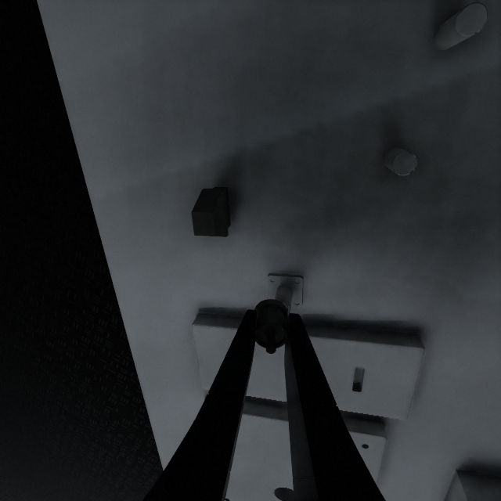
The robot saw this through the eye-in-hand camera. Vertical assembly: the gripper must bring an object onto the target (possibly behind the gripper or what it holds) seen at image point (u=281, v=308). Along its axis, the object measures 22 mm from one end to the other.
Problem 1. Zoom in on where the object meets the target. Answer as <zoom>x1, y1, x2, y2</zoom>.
<zoom>220, 230, 340, 350</zoom>
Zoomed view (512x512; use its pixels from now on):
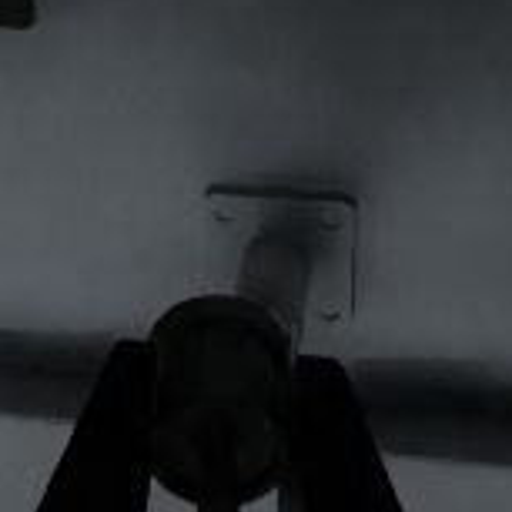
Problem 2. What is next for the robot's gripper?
Tilt the object's rear end 9° to the left, pivoting on its leading end. Move the object 4 mm to the right and 2 mm further from the camera. Then slide it straight on.
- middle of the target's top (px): (262, 336)
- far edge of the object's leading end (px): (205, 406)
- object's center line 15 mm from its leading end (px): (217, 455)
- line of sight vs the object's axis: 38°
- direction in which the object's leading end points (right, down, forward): [0.06, -0.44, 0.89]
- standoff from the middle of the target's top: 7 mm
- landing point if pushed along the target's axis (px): (227, 310)
